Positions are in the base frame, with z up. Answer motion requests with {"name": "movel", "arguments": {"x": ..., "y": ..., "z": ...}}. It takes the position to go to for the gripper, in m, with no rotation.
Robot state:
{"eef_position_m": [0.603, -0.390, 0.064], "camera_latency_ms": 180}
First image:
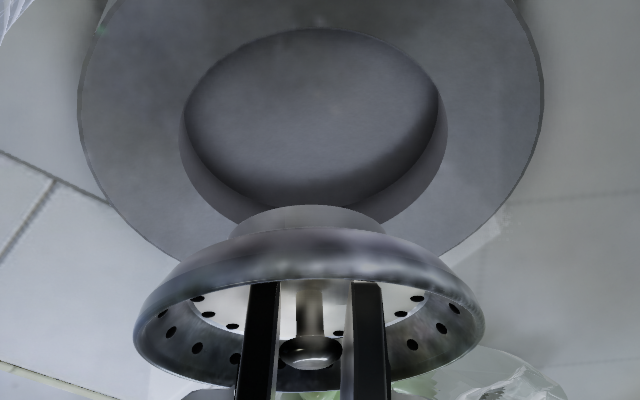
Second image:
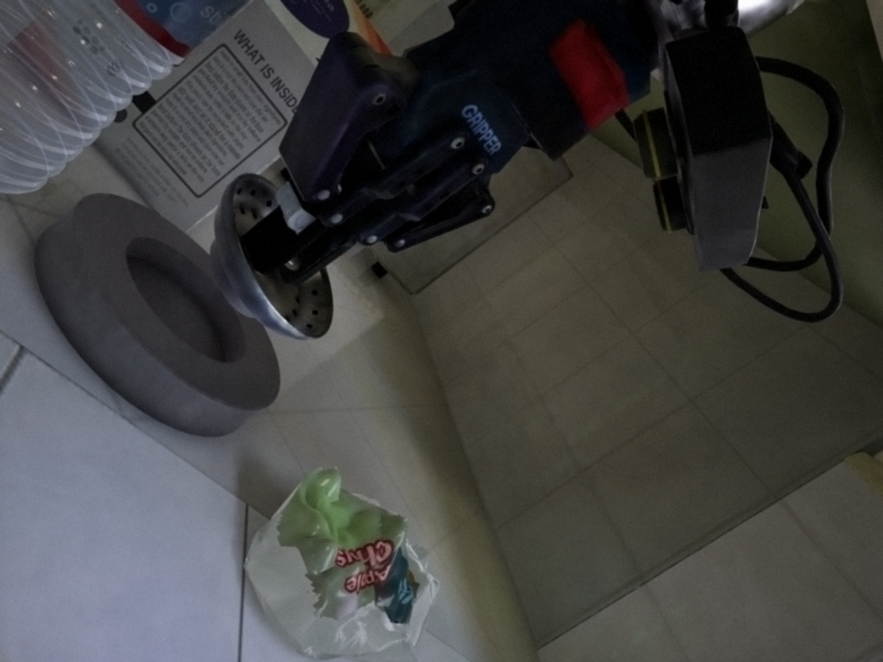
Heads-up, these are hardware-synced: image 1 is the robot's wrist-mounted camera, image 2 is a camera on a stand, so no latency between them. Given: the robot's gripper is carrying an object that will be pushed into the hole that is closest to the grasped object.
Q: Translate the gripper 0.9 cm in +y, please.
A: {"name": "movel", "arguments": {"x": 0.603, "y": -0.381, "z": 0.064}}
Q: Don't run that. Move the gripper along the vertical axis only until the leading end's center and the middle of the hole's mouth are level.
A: {"name": "movel", "arguments": {"x": 0.603, "y": -0.390, "z": 0.036}}
